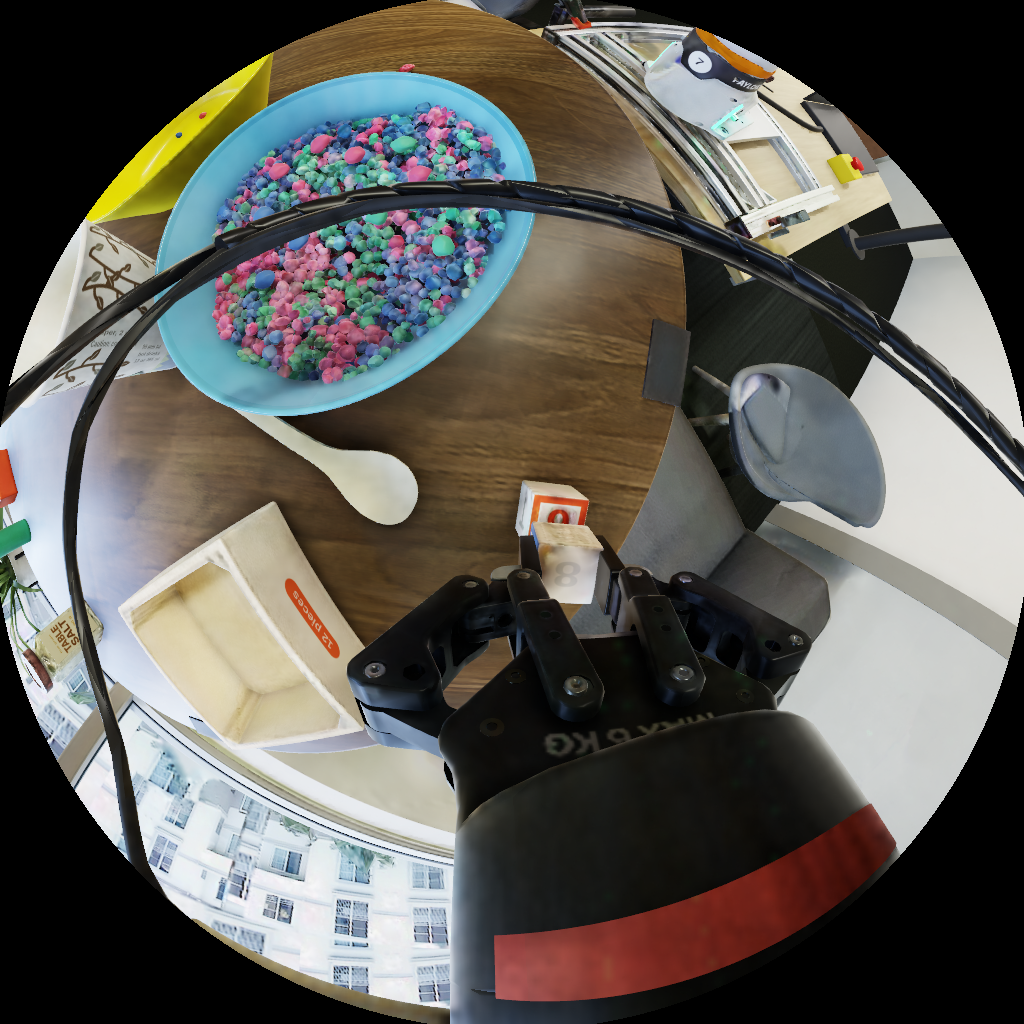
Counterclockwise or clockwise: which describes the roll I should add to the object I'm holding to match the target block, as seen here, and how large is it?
Clockwise, 2°.
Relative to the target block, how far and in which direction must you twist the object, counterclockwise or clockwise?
Twist it 2° clockwise.
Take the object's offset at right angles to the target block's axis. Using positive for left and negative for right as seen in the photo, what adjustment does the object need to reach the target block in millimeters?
-1 mm
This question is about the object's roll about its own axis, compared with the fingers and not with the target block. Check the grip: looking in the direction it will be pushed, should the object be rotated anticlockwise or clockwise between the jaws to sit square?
It should be rotated anticlockwise between the jaws.
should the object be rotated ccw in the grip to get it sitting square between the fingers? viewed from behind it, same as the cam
yes
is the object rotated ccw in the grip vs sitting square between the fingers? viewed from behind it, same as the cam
no
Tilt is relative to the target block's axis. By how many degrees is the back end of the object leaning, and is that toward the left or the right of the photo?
6°, toward the left.
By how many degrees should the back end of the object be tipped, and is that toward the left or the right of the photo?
6°, toward the right.
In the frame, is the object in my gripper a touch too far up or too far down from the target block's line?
down
